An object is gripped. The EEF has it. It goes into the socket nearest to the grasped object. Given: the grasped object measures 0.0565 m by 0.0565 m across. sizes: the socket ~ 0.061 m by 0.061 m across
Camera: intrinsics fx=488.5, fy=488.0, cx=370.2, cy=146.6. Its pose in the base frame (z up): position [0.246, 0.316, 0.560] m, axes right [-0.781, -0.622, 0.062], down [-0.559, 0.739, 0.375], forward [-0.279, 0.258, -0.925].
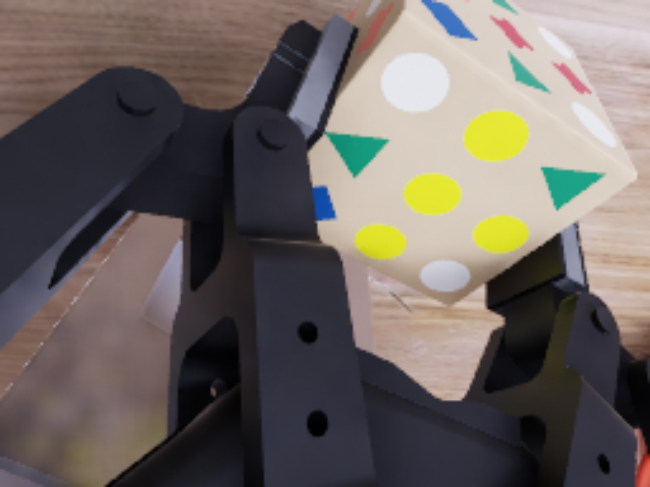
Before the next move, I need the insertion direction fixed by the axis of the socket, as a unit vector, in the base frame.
[0.03, 1.00, 0.00]
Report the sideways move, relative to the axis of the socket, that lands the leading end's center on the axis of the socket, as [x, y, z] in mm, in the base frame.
[0.7, 0.0, 0.6]
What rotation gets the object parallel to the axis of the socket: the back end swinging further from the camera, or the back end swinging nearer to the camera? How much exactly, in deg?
further, 18.5°
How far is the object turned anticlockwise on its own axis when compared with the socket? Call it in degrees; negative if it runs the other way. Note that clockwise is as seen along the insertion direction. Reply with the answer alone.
2.6
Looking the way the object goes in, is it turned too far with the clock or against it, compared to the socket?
Against it
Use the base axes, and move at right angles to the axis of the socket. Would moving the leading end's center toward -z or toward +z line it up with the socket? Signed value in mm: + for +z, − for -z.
0.6
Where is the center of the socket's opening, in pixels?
(264, 294)
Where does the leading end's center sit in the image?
(368, 183)
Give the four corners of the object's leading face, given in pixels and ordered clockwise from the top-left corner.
(302, 81), (443, 167), (450, 309), (251, 209)
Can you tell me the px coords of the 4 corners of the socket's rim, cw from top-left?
(204, 193), (342, 282), (343, 426), (136, 315)
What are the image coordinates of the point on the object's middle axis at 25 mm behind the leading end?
(423, 126)
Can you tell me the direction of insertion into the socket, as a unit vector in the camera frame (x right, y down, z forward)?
[-0.64, 0.72, 0.25]
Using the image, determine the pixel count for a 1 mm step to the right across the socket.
3.3
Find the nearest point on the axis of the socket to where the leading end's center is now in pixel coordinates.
(366, 183)
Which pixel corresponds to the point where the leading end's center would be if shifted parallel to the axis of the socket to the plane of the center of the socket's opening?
(267, 294)
